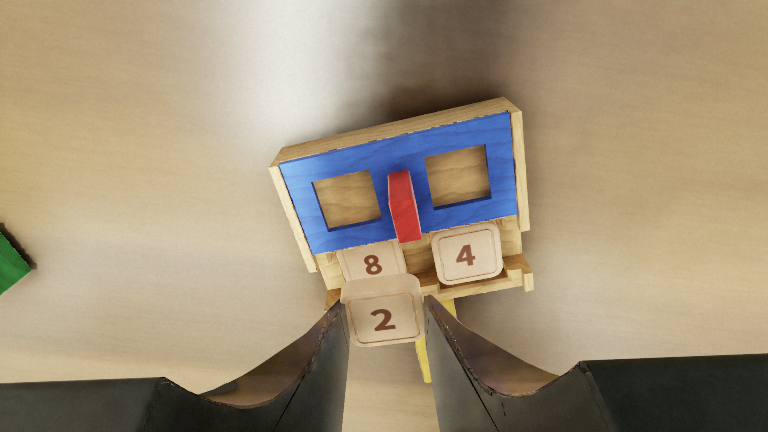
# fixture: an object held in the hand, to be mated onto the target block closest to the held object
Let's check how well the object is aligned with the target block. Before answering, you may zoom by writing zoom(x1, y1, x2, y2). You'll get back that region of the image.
zoom(250, 140, 470, 360)
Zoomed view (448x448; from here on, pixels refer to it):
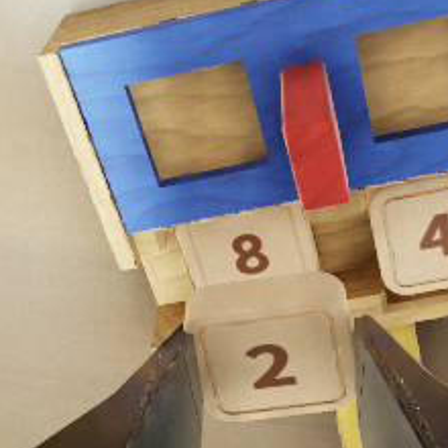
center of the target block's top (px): [248, 253]
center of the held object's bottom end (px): [273, 333]
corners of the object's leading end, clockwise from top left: [179, 286], [341, 265], [358, 376], [212, 394]
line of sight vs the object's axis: 46 deg
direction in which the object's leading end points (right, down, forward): [-0.02, -0.56, 0.83]
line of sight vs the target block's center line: 35 deg
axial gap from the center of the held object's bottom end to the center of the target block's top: 32.2 mm
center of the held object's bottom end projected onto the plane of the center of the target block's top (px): [272, 233]

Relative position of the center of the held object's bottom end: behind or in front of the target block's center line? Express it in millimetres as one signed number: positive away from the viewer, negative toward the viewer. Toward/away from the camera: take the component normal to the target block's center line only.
-5.4

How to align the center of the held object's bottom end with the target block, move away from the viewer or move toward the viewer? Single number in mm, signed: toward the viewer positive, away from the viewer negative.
-5.4

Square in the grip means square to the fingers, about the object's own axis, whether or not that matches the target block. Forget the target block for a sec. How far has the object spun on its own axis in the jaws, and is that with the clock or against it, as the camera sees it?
7 degrees against the clock

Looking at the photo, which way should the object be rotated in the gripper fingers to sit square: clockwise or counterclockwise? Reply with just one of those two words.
clockwise

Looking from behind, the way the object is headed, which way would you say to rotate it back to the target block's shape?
Counterclockwise.

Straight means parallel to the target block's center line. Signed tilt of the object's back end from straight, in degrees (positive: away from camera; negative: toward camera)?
+5°

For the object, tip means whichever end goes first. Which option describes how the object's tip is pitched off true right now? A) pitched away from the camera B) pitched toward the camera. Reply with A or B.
B

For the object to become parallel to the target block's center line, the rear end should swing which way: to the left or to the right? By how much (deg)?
1 deg left

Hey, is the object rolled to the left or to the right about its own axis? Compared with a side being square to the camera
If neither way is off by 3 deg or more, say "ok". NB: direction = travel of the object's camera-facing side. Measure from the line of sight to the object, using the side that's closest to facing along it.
left
